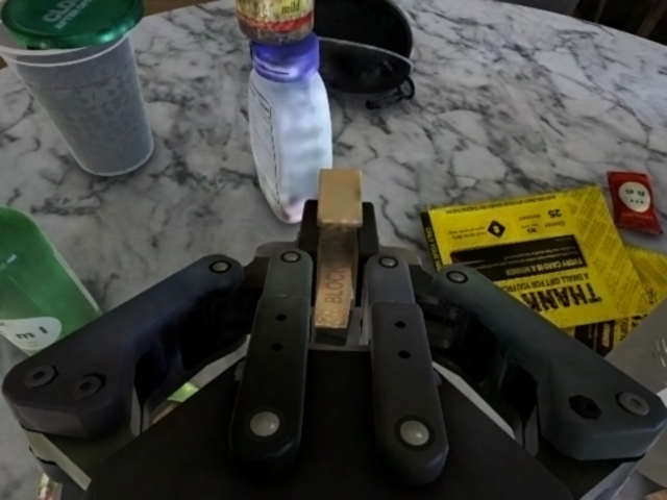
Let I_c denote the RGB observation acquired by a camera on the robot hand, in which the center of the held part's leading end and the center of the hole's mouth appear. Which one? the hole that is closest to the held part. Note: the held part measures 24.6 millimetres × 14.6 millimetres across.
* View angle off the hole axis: 26°
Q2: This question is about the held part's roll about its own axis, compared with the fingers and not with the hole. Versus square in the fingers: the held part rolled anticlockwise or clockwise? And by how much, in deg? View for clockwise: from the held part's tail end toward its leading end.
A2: 1° anticlockwise
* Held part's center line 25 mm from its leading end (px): (333, 275)
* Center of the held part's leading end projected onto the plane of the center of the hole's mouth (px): (328, 336)
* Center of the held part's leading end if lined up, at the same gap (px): (332, 298)
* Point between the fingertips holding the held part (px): (337, 224)
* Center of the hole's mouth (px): (329, 330)
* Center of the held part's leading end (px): (331, 304)
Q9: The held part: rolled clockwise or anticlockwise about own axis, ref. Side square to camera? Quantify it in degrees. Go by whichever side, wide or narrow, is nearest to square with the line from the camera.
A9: 3° anticlockwise
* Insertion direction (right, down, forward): [-0.05, 0.59, 0.81]
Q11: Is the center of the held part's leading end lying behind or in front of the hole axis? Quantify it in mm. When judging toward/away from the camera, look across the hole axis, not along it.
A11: 3.2 mm in front
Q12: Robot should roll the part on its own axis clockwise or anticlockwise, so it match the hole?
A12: clockwise
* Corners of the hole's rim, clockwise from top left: (318, 302), (353, 310), (341, 361), (302, 351)
